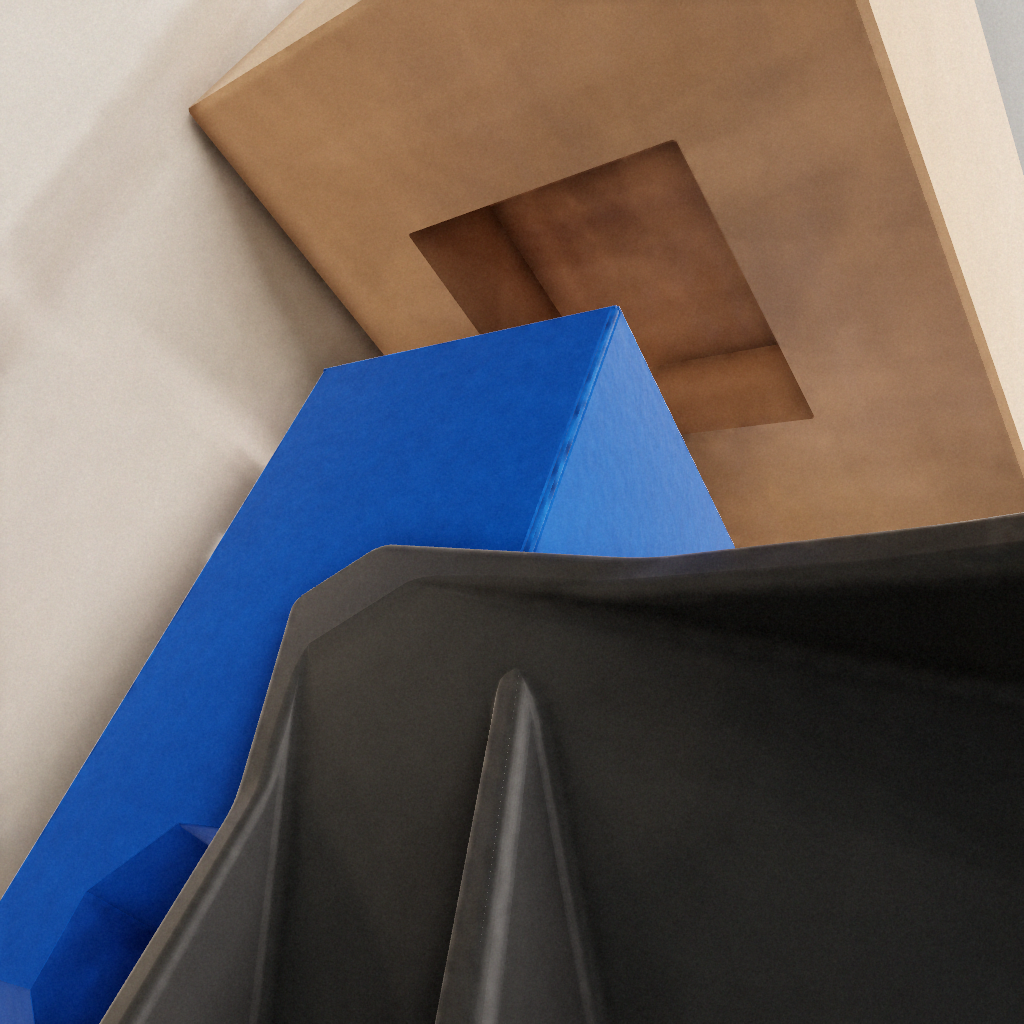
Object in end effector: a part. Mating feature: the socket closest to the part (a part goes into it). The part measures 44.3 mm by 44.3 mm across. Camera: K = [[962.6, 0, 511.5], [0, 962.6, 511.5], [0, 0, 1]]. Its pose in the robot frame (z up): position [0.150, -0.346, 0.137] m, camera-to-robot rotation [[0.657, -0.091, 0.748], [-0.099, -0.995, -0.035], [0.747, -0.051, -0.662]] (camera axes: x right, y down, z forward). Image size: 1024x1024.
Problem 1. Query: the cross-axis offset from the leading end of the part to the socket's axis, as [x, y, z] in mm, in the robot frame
[-3.1, 3.2, 5.4]
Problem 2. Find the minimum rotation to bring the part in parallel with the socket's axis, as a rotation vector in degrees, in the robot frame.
[5, -6, -1]
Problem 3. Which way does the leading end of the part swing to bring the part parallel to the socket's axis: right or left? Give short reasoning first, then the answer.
Leading end at (533, 461)
10 mm back along its center line: (512, 516)
If it were straight, that would be at (503, 517)
The difference has a component of 7.5 px right
At about 7.61 px/mm, that's 7.5 / 7.61 = 1.0 mm
Its rear end leans asin(1.0 / 10) = 6° that way, so its leading end points left
So: Right
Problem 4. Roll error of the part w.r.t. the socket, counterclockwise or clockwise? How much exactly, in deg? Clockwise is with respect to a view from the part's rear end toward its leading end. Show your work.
Across its leading end, its midline runs from (406, 478) to (685, 442)
Matched to the socket, that would run from (415, 488) to (678, 429)
So it's rolled about 6° clockwise
So: Clockwise, 6 deg
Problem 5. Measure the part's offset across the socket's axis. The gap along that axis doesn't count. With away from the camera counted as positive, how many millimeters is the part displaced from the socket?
7.0 mm
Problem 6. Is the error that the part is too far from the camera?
Yes
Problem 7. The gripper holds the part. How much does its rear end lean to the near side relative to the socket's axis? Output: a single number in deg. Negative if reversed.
5
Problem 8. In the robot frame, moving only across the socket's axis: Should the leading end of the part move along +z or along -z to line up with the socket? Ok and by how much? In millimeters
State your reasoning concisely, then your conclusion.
Move right ≈ -0.1 mm, along [0.54, -0.56, 0.63]
Move to the far side ≈ -7.0 mm, along [0.44, -0.45, -0.78]
z: -0.1 × 0.63 + -7.0 × -0.78 = 5.4 mm
So: +z, 5.4 mm
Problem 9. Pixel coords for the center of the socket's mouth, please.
(607, 324)
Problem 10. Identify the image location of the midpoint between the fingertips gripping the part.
(477, 695)
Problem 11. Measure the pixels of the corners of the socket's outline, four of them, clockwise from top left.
(407, 234), (675, 138), (815, 418), (562, 448)
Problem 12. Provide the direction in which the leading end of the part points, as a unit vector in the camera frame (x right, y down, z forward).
[0.29, -0.75, 0.59]
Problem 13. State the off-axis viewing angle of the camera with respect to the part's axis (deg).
51 deg
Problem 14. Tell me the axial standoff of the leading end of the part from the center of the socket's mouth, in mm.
22.2 mm
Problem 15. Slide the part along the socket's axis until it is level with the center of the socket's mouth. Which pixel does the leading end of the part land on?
(592, 353)
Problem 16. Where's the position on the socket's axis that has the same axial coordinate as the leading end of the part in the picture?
(547, 435)
